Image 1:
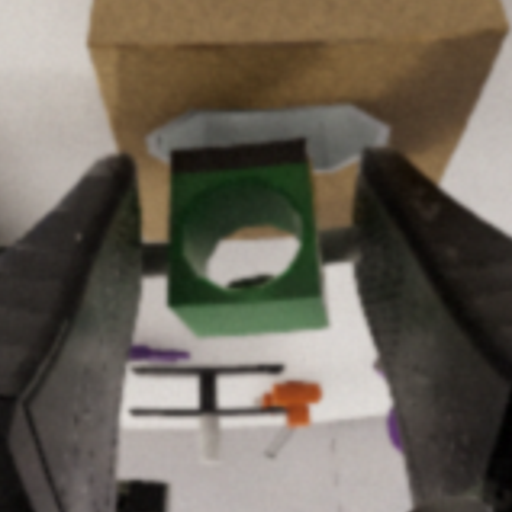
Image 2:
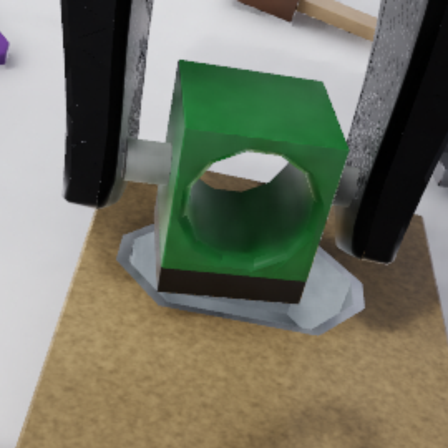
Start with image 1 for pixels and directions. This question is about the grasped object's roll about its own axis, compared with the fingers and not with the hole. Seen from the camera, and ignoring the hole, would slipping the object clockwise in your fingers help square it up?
Yes
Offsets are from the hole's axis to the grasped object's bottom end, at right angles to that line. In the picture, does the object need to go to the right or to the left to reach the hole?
It needs to go to the right.
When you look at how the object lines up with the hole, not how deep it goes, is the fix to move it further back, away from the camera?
No
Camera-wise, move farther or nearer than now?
Nearer
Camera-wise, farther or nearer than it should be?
Farther
